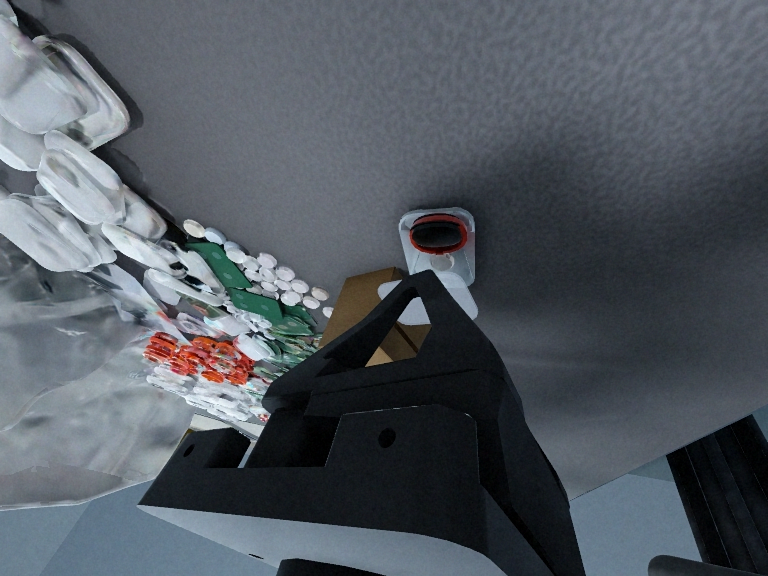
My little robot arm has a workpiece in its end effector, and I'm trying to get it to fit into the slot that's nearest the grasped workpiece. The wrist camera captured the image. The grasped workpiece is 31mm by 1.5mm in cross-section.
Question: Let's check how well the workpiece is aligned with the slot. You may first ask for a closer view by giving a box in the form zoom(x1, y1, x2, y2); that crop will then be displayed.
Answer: zoom(320, 220, 520, 420)
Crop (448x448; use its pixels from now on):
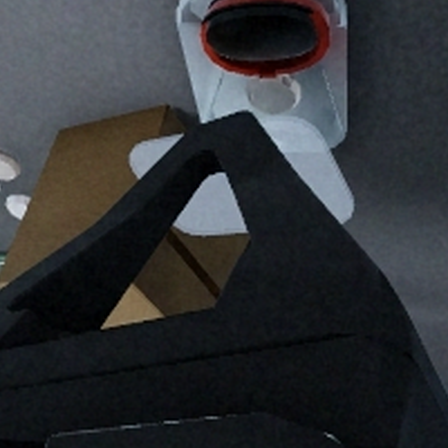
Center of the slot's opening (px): (196, 267)
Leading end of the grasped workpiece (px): (152, 193)
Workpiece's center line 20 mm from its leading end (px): (222, 184)
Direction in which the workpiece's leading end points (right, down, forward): [-0.79, 0.14, 0.60]
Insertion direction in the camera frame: [-0.85, 0.17, 0.51]
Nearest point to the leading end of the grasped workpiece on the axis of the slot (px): (199, 267)
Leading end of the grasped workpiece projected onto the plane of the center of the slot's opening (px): (148, 194)
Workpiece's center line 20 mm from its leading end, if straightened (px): (226, 182)
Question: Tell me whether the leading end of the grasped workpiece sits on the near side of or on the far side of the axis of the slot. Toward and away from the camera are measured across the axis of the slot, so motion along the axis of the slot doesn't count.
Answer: Near side
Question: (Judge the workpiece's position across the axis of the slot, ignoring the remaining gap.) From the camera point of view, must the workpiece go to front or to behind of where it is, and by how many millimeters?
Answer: To behind, 20 mm
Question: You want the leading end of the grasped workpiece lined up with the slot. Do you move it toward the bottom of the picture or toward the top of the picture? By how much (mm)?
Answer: Down, 20 mm
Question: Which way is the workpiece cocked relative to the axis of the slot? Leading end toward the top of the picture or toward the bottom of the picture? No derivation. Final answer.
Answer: Up
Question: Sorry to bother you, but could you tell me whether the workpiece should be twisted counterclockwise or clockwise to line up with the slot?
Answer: Counterclockwise
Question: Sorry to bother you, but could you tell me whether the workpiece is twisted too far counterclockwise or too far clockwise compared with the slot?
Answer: Clockwise
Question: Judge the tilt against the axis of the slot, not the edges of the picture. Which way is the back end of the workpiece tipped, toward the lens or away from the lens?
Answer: Toward the lens
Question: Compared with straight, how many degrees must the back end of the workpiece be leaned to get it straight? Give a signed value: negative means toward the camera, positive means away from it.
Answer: +6°
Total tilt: 7 degrees
